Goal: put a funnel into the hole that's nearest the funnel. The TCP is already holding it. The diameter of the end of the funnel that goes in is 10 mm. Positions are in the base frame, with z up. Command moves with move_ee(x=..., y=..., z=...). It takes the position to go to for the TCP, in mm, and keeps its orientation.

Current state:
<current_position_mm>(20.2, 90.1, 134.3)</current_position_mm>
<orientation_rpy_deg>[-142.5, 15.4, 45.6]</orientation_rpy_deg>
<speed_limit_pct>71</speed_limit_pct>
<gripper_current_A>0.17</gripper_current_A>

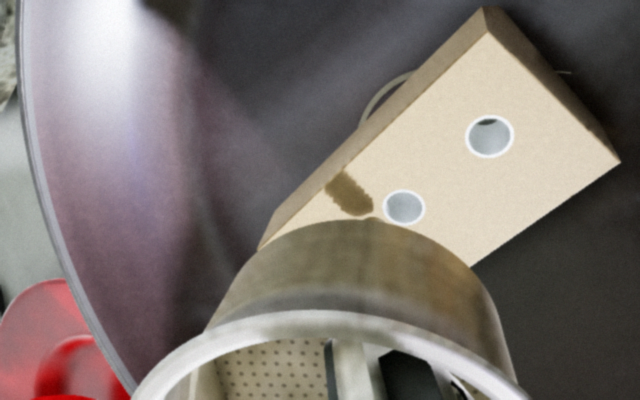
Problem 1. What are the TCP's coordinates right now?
(20.2, 90.1, 134.3)
